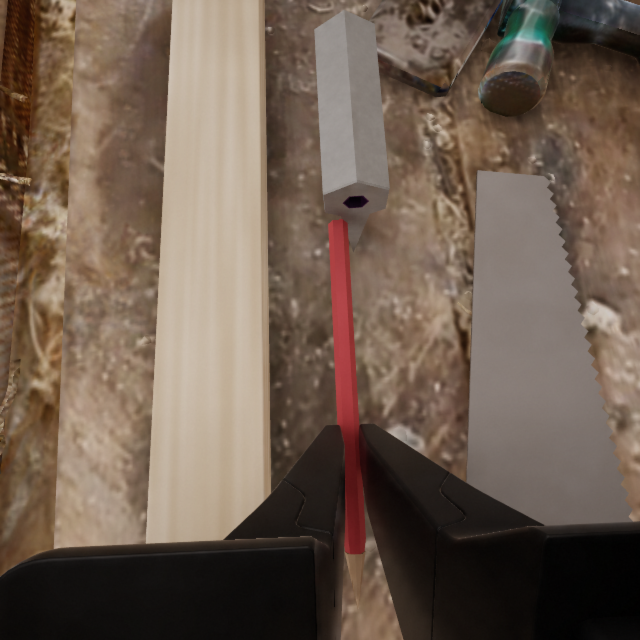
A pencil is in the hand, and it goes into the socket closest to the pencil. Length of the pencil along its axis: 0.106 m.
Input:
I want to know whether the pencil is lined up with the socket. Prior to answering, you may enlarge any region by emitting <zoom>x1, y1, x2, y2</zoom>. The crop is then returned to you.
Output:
<zoom>260, 180, 390, 310</zoom>
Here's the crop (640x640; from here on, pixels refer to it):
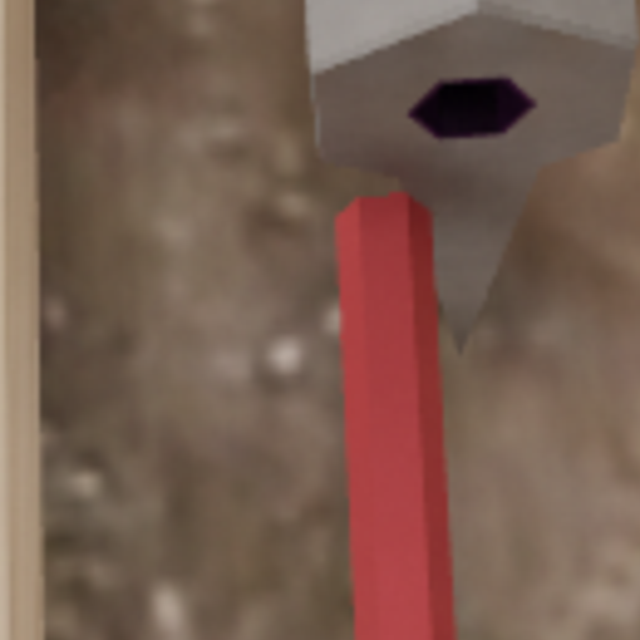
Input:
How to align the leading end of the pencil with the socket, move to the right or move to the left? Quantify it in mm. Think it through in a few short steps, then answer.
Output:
Leading end at (383, 214), socket at (471, 109)
Gap along the axis ≈ 2.5 mm
Pushed straight in, it lands at (381, 177)
Its miss has a component of 94.6 px to the left
Scale that way ≈ 16.37 px/mm
Offset = 94.6 / 16.37 = 5.8 mm
Answer: 5.8 mm right
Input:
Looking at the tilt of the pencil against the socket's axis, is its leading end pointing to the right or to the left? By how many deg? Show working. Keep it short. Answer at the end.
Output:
Leading end at (383, 214)
20 mm back along its center line: (399, 516)
If it were straight, that would be at (401, 517)
The difference has a component of 2.1 px to the left
At about 16.48 px/mm, that's 2.1 / 16.48 = 0.1 mm
Its rear end leans asin(0.1 / 20) = 0° that way
Answer: 0°
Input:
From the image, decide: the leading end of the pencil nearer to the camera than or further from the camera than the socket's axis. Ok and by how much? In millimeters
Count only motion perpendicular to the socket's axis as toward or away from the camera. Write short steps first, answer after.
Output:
Leading end at (383, 214), socket at (471, 109)
Gap along the axis ≈ 2.5 mm
Pushed straight in, it lands at (381, 177)
Its miss has a component of 60.1 px further from the camera
Scale that way ≈ 7.87 px/mm
Offset = 60.1 / 7.87 = 7.6 mm
Answer: 7.6 mm further
